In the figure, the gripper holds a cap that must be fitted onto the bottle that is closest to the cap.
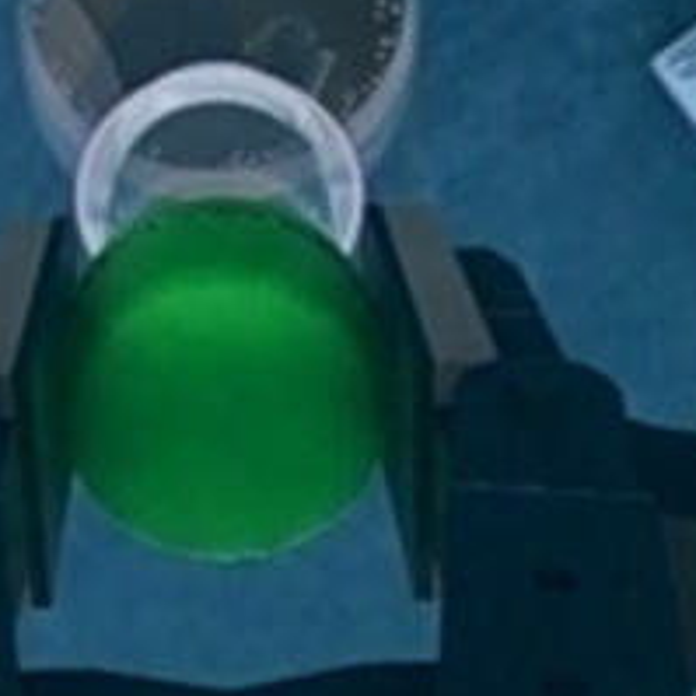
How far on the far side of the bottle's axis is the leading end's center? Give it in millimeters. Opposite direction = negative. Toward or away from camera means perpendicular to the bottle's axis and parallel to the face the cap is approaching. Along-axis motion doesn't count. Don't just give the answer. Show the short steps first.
Leading end at (220, 339), bottle at (219, 271)
Gap along the axis ≈ 11.1 mm
Pushed straight on, it lands at (219, 285)
Its miss has a component of 13.7 px away from the camera
Scale that way ≈ 8.32 px/mm
Offset = 13.7 / 8.32 = 1.6 mm
So: 1.6
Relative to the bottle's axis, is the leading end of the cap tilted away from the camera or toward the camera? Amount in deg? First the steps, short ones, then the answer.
Leading end at (220, 339)
10 mm back along its center line: (222, 387)
If it were straight, that would be at (221, 394)
The difference has a component of 6.9 px toward the camera
At about 9.13 px/mm, that's 6.9 / 9.13 = 0.8 mm
Its tail end leans asin(0.8 / 10) = 5° that way, so its leading end points away from the camera
So: Away, 5°
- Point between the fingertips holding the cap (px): (221, 323)
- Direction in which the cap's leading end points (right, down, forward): [0.03, -0.32, 0.95]
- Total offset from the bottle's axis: 1.6 mm
